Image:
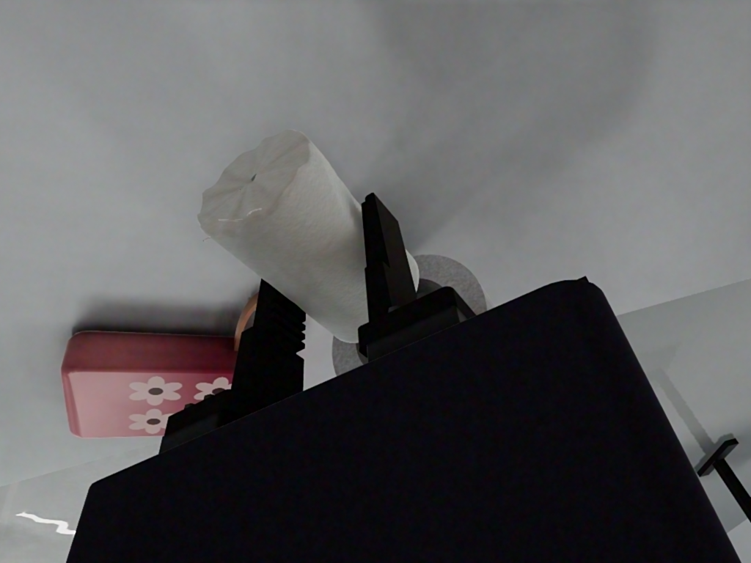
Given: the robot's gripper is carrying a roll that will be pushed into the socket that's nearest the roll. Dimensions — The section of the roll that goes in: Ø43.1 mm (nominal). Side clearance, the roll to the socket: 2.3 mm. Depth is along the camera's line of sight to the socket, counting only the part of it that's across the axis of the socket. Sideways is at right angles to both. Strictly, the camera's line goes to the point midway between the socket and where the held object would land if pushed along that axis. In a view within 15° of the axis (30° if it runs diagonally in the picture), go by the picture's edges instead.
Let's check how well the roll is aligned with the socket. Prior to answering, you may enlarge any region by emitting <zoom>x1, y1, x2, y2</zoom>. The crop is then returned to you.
<zoom>170, 140, 540, 510</zoom>
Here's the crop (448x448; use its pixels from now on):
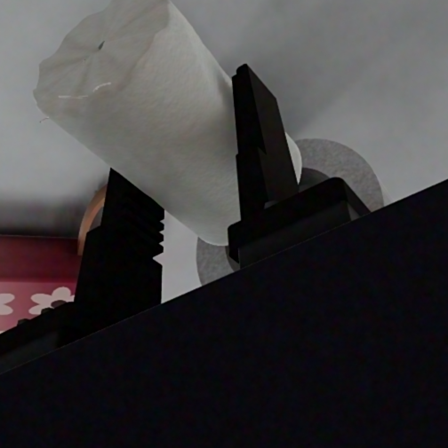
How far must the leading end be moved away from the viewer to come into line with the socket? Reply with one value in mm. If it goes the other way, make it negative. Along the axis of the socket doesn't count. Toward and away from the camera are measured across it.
0.1
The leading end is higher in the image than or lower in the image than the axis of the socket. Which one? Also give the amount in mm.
higher, 0.3 mm
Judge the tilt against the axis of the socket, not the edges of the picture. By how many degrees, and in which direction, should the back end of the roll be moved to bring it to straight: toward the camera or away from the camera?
6°, toward the camera
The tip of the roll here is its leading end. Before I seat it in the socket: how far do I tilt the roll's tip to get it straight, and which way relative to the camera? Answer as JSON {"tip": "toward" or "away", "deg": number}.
{"tip": "away", "deg": 6}
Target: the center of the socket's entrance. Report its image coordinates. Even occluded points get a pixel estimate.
[282, 225]
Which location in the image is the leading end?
[244, 187]
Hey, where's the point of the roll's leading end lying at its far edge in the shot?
[216, 160]
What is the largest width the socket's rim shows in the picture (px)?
135 px
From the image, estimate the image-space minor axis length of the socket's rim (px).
105 px
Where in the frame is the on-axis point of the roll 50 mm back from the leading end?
[142, 89]
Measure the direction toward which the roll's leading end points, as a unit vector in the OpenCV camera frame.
[0.55, 0.55, 0.63]
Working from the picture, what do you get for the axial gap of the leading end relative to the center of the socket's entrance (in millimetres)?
27.2 mm
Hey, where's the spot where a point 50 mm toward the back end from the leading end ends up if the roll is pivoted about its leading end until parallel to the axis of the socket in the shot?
[150, 96]
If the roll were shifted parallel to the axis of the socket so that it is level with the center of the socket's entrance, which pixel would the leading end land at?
[283, 224]
